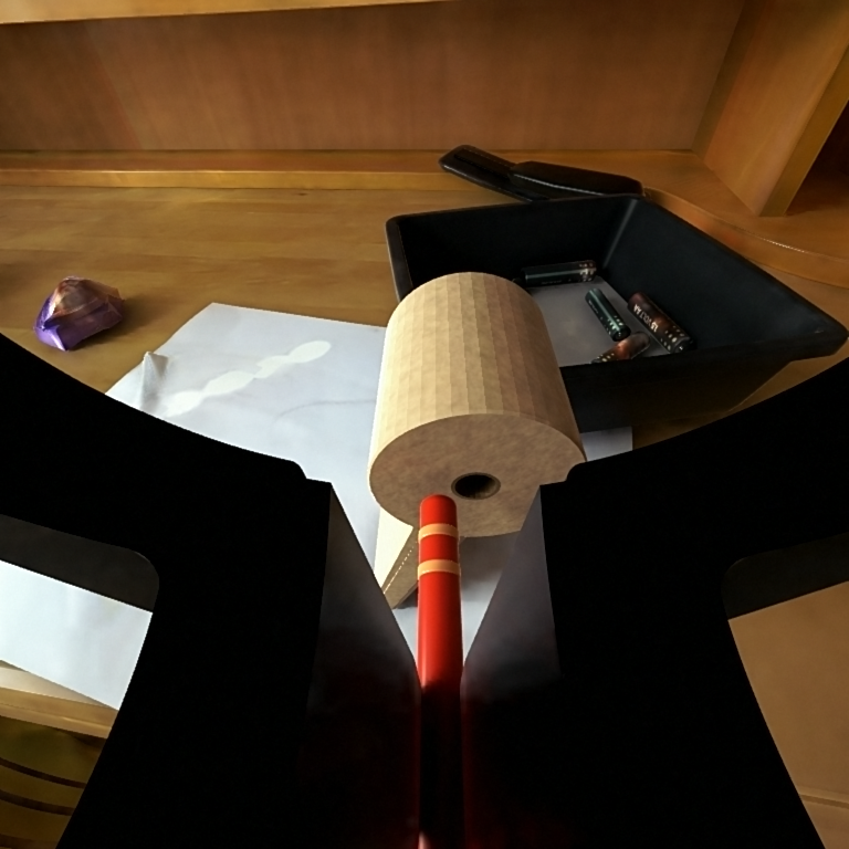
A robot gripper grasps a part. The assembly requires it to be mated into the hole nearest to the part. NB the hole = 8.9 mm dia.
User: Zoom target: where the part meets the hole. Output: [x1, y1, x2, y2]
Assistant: [280, 410, 570, 700]
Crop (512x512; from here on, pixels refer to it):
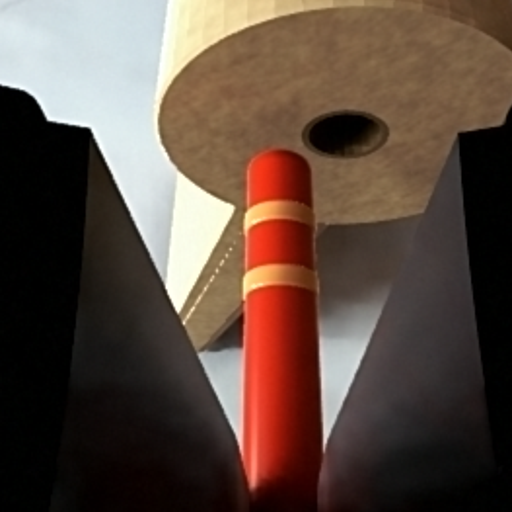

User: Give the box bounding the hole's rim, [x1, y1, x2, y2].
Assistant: [308, 114, 382, 155]

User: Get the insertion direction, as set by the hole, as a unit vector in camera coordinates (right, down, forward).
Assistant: [0.02, -0.74, 0.67]

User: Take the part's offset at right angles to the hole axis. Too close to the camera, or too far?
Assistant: Too close.

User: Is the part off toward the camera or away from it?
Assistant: toward

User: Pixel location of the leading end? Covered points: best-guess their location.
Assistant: [279, 160]

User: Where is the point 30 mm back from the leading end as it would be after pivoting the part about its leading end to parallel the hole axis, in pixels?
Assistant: [281, 463]

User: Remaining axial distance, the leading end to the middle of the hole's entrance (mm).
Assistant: 6 mm

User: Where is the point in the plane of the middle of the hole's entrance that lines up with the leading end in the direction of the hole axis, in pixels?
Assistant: [279, 118]

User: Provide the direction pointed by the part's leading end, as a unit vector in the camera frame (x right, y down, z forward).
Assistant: [0.01, -0.75, 0.66]

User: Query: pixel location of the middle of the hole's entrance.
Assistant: [345, 135]
